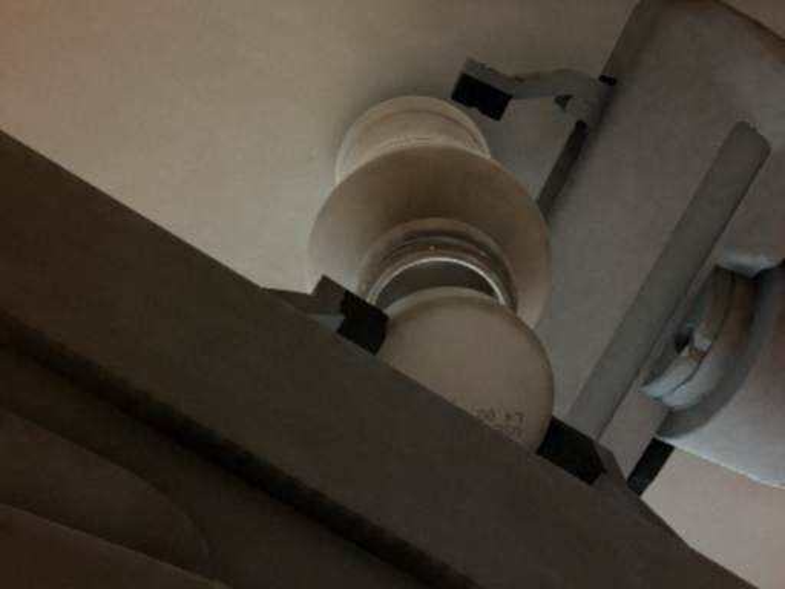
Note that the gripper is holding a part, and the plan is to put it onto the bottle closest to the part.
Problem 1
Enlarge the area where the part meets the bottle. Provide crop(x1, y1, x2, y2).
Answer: crop(200, 209, 580, 589)
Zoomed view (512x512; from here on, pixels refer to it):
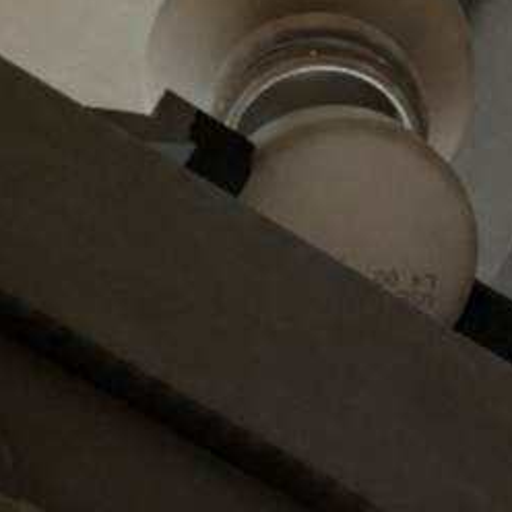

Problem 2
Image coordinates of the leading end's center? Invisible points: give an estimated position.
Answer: (332, 234)

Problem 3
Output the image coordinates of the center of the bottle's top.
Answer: (321, 156)

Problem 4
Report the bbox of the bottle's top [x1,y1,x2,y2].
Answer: [221, 61, 420, 245]

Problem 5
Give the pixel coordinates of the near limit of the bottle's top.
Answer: (305, 61)

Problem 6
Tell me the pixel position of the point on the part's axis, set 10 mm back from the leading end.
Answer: (342, 250)

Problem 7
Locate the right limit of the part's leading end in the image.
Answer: (459, 211)

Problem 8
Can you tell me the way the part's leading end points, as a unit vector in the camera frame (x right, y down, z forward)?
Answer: [-0.06, -0.13, 0.99]

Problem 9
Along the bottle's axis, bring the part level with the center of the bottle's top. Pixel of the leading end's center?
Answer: (323, 177)

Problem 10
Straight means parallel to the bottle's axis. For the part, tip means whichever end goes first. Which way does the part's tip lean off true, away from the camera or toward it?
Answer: Away

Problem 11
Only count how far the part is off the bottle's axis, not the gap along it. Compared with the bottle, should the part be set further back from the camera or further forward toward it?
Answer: Further forward

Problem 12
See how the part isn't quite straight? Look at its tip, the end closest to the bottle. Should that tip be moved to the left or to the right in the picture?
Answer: Right

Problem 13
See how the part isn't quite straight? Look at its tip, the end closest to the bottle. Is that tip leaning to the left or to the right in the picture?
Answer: Left
